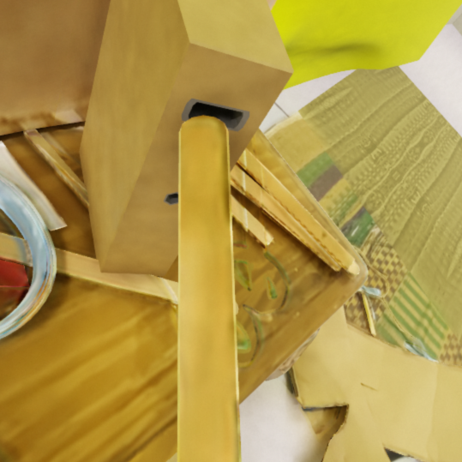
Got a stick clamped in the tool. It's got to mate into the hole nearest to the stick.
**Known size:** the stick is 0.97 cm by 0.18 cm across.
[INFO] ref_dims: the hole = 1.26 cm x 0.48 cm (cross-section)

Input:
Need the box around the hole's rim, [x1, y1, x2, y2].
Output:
[186, 101, 245, 129]
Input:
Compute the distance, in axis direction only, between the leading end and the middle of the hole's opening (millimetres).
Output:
8
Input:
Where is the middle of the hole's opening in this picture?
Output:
x=216, y=115
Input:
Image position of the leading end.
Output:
x=203, y=117
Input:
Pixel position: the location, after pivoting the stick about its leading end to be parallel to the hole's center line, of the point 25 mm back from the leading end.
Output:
x=233, y=222
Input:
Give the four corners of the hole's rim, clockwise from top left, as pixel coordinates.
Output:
x=194, y=101, x=245, y=112, x=235, y=129, x=186, y=119
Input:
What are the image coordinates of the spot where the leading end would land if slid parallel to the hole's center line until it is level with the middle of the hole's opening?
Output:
x=194, y=86
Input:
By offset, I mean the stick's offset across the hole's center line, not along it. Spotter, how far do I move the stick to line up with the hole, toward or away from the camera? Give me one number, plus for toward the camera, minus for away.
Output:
-9 mm
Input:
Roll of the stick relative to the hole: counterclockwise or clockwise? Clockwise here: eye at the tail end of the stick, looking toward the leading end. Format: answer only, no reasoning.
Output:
counterclockwise
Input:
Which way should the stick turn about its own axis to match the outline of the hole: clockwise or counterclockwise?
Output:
clockwise
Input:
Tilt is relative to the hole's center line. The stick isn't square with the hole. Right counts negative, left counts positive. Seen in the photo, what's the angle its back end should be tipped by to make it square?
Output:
-11.7°
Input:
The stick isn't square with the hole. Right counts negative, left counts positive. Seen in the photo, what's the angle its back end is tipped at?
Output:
11.7°
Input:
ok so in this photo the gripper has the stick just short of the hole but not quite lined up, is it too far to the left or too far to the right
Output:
too far to the left
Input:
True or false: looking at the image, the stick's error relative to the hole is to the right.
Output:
False
